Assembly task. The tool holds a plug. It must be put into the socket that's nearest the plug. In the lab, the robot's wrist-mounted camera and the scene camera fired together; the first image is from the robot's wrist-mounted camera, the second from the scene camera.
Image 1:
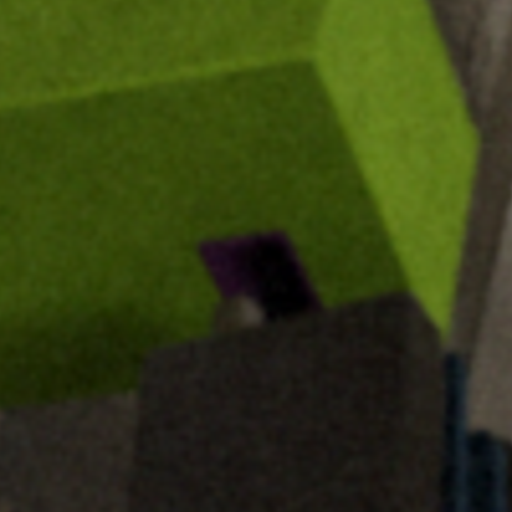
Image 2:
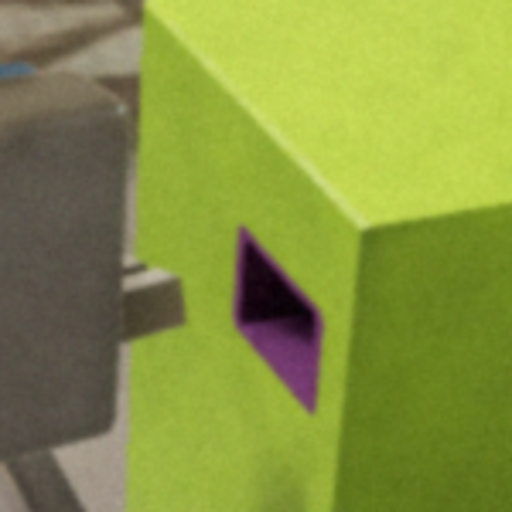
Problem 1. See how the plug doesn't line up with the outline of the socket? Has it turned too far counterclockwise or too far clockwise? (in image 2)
counterclockwise
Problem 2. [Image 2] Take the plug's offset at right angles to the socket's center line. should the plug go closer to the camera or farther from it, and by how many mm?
closer to the camera, 2 mm
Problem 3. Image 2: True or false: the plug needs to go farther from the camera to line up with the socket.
False
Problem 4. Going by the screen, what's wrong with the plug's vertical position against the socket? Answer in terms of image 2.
It's high
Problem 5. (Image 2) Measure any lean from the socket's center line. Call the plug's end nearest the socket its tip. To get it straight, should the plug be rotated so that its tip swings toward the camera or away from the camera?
Toward the camera
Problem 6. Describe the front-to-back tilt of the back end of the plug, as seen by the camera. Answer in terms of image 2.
Leaning toward the camera
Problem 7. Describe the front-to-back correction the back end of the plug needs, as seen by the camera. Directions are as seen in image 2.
Leaning away from the camera
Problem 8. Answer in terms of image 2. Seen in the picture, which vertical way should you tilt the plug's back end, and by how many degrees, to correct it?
Up, 5°
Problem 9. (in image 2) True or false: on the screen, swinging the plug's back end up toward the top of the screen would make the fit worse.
False
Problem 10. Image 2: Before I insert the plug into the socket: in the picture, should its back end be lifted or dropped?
Lifted
